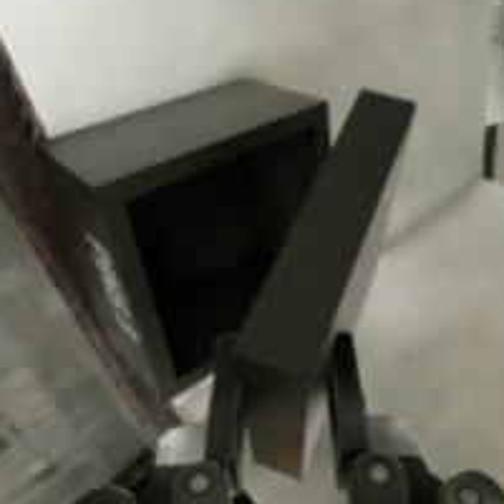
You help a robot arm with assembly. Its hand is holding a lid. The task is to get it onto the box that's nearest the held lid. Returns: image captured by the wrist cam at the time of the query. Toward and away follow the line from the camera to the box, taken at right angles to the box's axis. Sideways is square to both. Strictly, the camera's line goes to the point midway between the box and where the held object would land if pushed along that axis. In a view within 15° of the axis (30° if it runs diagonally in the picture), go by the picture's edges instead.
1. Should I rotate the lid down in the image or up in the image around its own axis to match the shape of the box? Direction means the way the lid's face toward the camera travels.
Up
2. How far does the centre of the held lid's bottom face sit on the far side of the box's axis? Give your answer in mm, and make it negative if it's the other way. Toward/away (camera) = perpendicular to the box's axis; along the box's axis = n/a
-5.1
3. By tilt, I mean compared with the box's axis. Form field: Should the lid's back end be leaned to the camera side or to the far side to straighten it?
The back end should be leaned 29.1° to the camera side.
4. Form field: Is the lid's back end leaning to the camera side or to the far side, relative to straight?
The back end leans 29.1° to the far side.
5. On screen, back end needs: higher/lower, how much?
Lower, 14.1°
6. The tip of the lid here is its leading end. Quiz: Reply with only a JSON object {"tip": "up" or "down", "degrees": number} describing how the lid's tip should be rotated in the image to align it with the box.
{"tip": "up", "degrees": 14.1}
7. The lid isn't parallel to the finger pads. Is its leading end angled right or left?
Left
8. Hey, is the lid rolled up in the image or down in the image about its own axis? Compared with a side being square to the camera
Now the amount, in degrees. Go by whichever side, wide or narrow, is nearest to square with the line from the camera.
29.3 degrees up
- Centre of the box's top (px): (244, 254)
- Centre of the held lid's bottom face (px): (303, 288)
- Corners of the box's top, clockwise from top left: (91, 187), (328, 98), (339, 295), (162, 406)
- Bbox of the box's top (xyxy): [91, 98, 339, 406]
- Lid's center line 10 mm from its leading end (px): (330, 297)
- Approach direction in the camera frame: [-0.64, -0.37, 0.67]
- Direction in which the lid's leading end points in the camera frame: [-0.93, -0.30, 0.20]
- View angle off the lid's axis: 80.4 degrees
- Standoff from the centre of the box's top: 39.5 mm
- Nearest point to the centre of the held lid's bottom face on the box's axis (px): (309, 296)
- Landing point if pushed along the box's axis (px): (238, 246)
